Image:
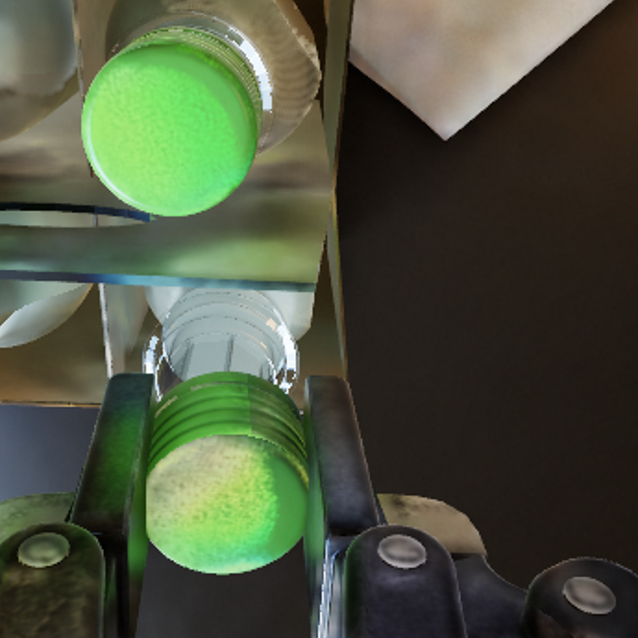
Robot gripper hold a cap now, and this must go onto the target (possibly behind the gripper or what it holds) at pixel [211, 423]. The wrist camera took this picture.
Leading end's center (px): (225,438)
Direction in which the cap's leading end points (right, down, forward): [-0.09, -0.41, 0.91]
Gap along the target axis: 4.9 mm
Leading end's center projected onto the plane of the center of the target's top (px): (227,422)
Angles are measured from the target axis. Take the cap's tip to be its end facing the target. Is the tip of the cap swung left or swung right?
It's swung left.
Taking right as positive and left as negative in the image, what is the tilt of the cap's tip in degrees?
-5°
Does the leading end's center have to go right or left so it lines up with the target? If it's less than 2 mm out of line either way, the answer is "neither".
Left
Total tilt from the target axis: 5°
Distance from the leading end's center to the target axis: 2.7 mm
